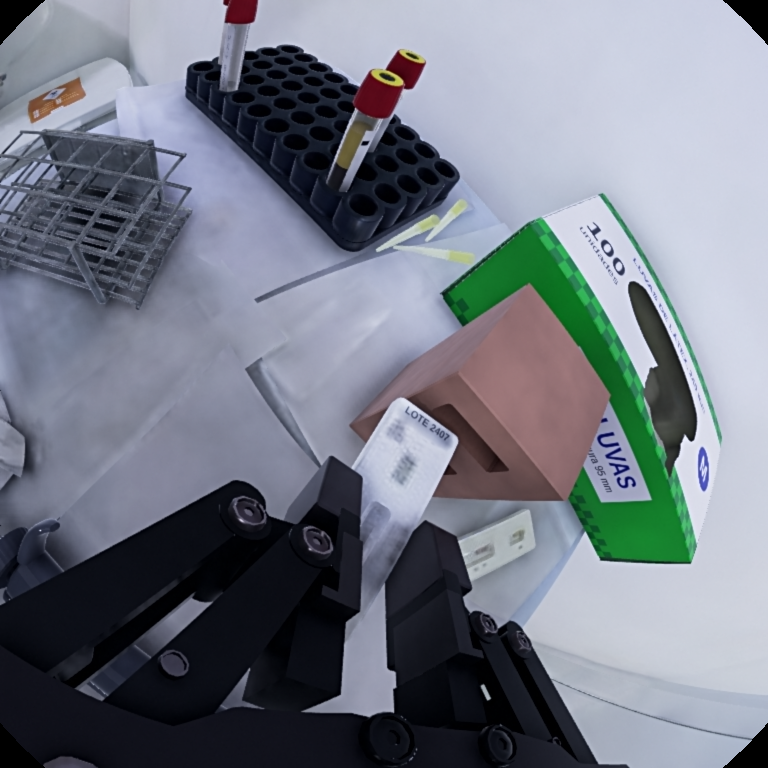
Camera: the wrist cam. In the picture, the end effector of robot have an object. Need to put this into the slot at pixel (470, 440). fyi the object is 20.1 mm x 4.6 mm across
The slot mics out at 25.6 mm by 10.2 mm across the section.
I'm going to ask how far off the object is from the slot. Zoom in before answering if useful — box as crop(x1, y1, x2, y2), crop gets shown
crop(280, 270, 570, 560)
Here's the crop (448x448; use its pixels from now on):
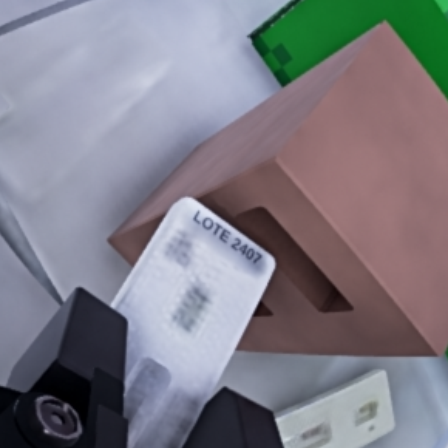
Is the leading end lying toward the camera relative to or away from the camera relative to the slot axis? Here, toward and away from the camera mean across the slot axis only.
Toward
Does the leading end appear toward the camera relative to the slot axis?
Yes
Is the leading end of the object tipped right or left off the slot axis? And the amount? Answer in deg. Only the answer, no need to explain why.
Left, 10 deg
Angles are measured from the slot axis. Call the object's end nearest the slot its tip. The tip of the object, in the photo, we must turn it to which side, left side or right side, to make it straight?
right
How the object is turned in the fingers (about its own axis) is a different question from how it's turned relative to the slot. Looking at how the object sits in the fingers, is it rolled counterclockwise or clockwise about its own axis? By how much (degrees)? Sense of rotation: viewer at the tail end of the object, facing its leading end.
Counterclockwise, 6 deg
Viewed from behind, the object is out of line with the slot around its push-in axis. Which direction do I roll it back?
Clockwise
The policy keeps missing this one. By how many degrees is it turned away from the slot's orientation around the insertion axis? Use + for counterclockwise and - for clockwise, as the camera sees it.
4°
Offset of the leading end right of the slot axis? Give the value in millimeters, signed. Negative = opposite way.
-12.5
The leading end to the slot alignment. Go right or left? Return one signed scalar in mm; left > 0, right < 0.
-12.5
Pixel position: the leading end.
(228, 230)
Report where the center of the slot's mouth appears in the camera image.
(294, 263)
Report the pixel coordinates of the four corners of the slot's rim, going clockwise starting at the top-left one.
(231, 216), (262, 204), (356, 310), (320, 313)
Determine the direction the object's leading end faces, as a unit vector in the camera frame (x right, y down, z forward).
[0.48, -0.74, 0.46]
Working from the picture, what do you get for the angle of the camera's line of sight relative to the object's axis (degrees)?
64 deg
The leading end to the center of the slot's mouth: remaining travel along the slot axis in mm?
3.5 mm
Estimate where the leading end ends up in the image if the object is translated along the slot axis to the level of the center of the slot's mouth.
(239, 216)
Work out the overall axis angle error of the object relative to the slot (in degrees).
10 deg
